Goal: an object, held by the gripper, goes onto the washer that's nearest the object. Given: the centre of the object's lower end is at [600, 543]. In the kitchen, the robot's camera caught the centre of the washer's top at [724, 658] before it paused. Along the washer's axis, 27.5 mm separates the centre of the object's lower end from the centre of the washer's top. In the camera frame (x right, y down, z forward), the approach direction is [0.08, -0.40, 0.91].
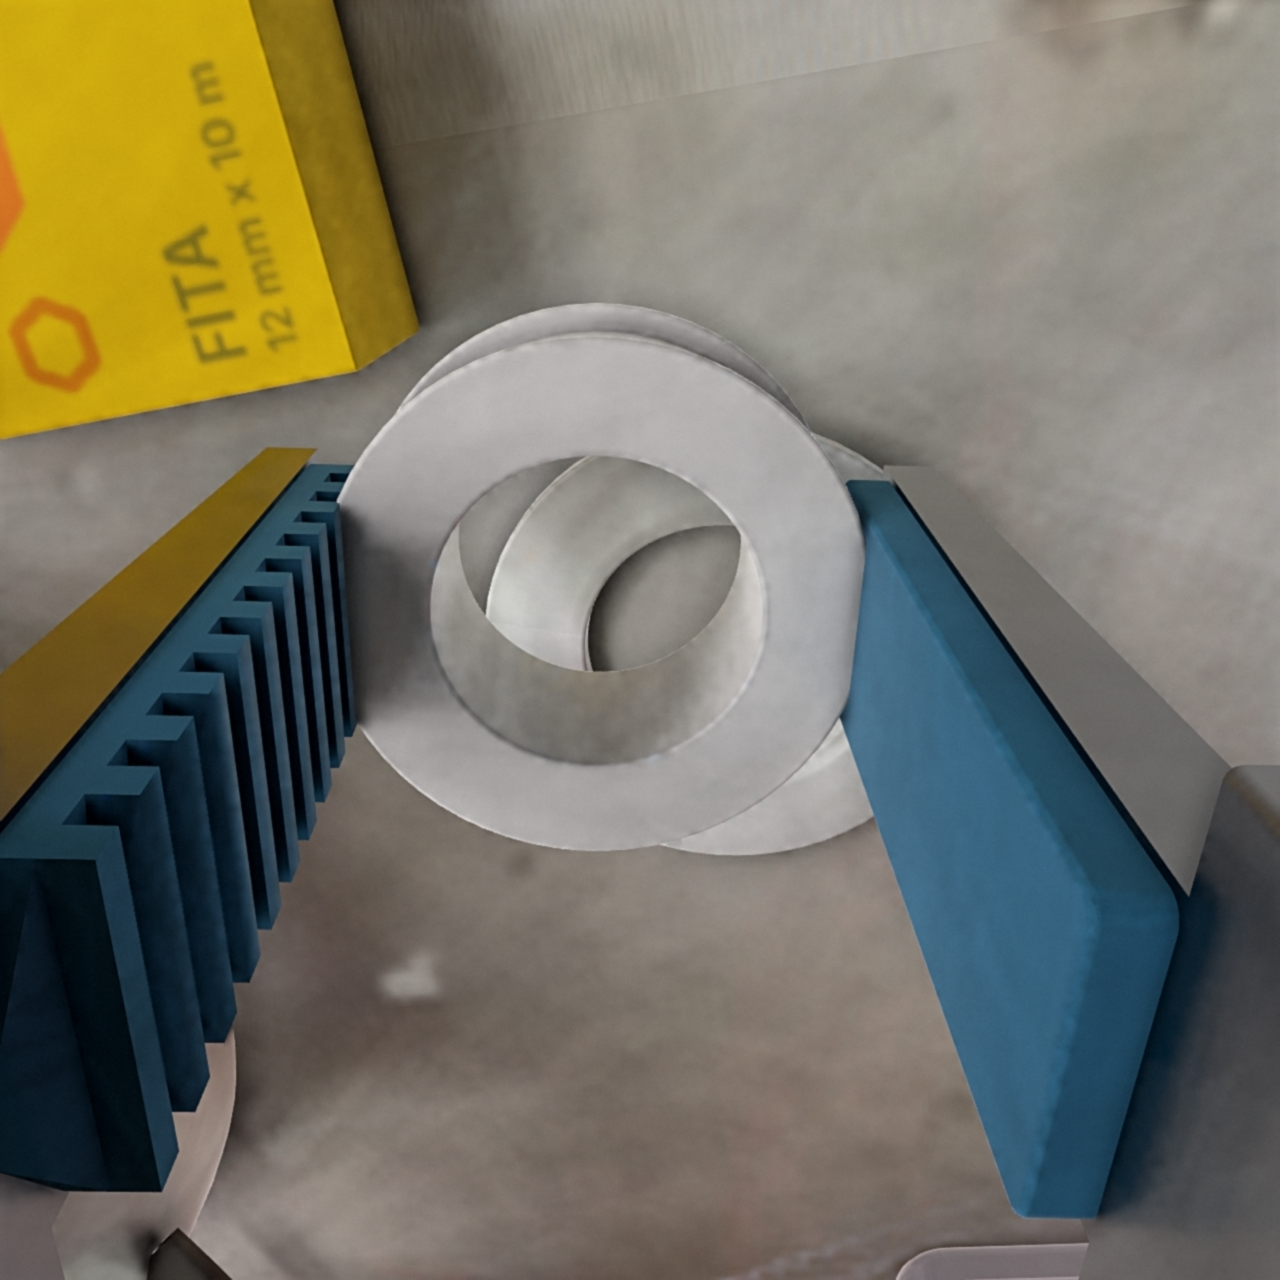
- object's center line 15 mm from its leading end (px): [597, 617]
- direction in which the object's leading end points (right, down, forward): [-0.02, -0.40, 0.92]
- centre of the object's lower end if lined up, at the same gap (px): [720, 792]
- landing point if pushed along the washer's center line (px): [631, 454]
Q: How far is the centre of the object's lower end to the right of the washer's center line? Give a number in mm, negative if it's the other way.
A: -13
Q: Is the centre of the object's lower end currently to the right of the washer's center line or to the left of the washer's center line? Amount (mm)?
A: left, 13 mm
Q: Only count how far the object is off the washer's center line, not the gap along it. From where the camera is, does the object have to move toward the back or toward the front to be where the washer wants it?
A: back
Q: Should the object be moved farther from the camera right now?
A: Yes
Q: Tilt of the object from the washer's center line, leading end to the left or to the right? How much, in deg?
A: left, 6°
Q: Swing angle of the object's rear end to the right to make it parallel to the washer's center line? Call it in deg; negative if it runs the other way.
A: -6
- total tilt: 6°
